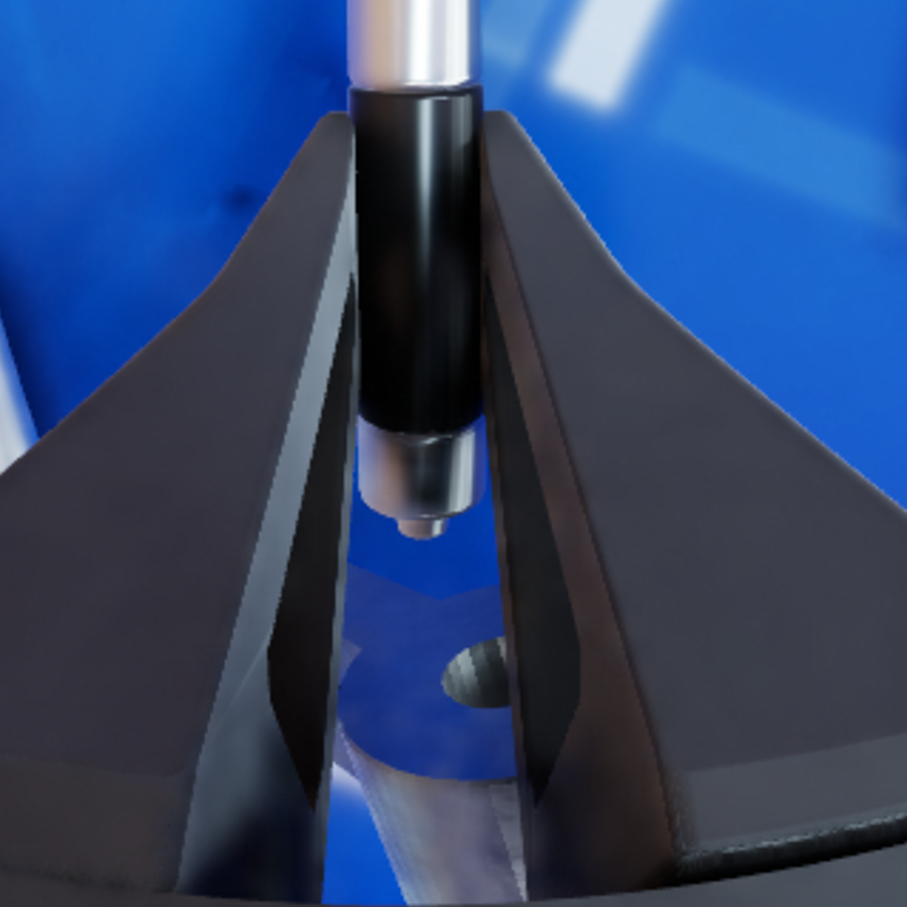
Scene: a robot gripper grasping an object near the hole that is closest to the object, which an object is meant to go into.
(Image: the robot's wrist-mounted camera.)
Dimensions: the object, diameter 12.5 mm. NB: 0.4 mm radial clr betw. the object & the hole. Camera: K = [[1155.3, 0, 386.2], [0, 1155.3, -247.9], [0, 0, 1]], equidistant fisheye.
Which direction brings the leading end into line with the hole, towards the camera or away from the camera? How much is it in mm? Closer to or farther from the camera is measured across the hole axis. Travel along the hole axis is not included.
away, 1.1 mm
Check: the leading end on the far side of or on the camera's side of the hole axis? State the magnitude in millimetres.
camera's side, 1.1 mm
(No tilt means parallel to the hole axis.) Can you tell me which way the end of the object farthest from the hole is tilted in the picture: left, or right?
Right
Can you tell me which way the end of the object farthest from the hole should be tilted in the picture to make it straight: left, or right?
Left
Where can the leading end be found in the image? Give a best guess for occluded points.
(423, 529)
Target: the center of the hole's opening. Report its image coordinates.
(503, 670)
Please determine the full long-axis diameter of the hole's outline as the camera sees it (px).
125 px
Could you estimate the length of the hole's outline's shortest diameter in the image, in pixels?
70 px
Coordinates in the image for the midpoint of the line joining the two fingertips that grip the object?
(417, 157)
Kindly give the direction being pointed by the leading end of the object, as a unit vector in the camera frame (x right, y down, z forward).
[0.02, 0.99, -0.14]
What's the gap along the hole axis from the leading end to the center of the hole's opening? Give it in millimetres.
22.1 mm
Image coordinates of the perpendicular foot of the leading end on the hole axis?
(461, 514)
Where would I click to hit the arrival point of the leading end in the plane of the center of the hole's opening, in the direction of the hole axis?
(467, 685)
